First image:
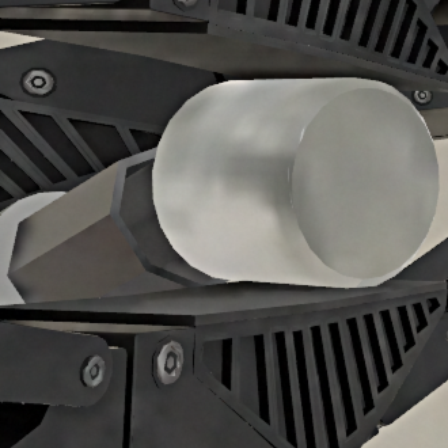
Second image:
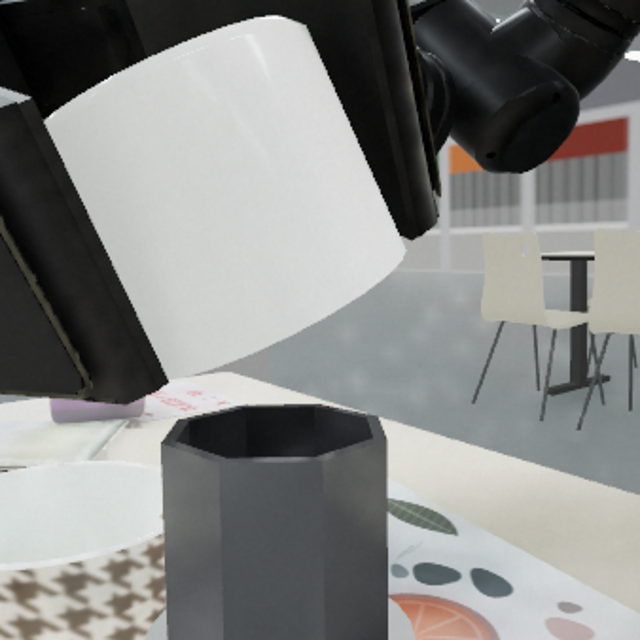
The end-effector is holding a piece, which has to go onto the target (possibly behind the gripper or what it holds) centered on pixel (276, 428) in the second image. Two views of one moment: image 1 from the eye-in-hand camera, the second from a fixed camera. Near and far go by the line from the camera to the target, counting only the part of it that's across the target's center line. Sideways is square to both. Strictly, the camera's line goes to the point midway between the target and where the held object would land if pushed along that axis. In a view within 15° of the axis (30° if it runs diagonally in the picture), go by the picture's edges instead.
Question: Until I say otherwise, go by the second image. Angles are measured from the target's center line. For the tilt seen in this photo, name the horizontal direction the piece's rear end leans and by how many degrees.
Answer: Left, 25°
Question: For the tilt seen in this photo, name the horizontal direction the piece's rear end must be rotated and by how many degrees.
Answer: Right, 25°
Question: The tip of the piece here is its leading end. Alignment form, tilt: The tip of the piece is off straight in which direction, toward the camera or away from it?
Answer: The tip is off straight by 6° away from the camera.
